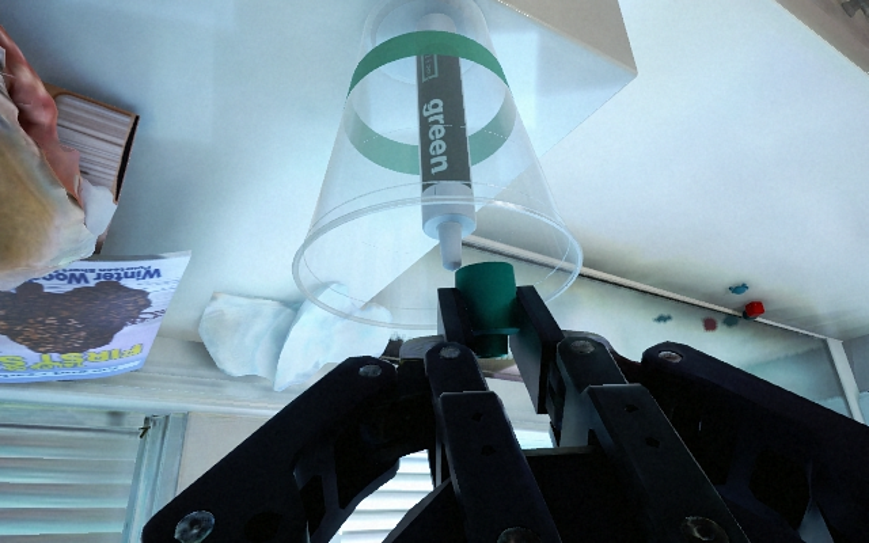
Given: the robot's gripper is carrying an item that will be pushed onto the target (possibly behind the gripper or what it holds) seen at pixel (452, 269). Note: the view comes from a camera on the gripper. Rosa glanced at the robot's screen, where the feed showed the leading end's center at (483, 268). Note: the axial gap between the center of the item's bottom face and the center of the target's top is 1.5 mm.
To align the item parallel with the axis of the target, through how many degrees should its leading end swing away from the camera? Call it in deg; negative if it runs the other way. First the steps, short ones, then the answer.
Leading end at (483, 268)
20 mm back along its center line: (488, 332)
If it were straight, that would be at (489, 329)
The difference has a component of 4.2 px away from the camera
At about 1.16 px/mm, that's 4.2 / 1.16 = 3.6 mm
Its back end leans asin(3.6 / 20) = 10° that way, so its leading end points toward the camera
So: 10
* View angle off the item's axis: 74°
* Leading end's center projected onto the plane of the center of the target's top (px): (483, 264)
